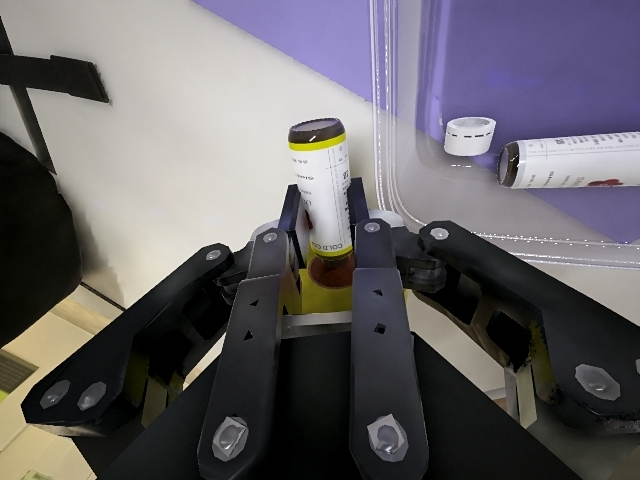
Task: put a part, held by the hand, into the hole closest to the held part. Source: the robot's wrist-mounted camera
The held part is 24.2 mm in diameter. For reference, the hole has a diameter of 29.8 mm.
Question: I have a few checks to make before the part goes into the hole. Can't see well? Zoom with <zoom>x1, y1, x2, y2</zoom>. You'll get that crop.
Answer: <zoom>190, 80, 450, 340</zoom>
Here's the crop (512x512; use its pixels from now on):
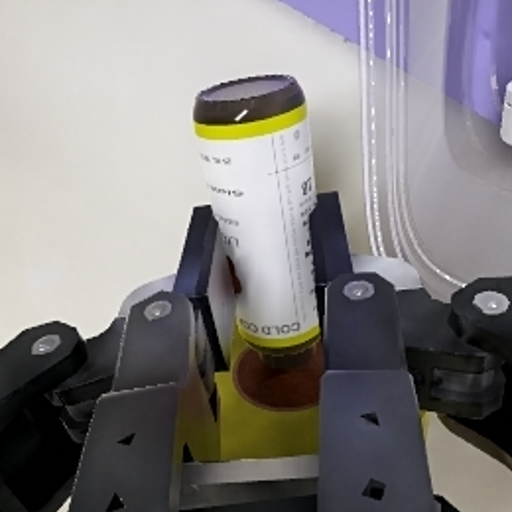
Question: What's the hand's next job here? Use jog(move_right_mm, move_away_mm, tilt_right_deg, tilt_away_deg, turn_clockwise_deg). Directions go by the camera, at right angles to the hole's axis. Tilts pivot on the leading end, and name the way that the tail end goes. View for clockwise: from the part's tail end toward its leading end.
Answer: jog(-0.1, -4.0, 1, -2, 0)
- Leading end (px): (287, 350)
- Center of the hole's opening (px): (289, 367)
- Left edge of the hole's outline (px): (236, 374)
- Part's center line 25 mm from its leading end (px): (275, 274)
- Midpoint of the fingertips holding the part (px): (271, 233)
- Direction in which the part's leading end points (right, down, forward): [0.16, 0.81, 0.57]
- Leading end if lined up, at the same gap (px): (288, 359)
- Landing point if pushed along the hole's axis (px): (288, 358)
